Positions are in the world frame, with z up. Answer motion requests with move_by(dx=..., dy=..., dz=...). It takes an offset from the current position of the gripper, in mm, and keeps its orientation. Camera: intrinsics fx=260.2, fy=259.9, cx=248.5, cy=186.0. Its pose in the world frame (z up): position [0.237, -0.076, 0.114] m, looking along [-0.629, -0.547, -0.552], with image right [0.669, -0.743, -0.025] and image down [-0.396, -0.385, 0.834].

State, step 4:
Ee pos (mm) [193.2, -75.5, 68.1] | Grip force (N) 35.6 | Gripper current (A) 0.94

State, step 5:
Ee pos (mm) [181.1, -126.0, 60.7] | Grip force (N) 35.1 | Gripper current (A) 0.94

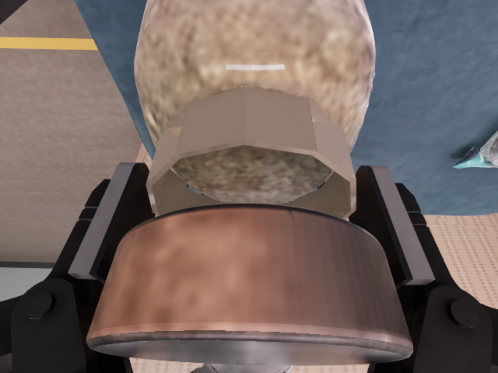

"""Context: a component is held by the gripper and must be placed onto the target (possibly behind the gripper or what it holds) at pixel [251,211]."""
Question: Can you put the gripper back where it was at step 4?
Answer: move_by(dx=12.1, dy=50.5, dz=7.4)
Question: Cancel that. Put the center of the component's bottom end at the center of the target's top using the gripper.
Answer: move_by(dx=2.2, dy=1.9, dz=-15.2)
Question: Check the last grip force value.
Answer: 35.1 N
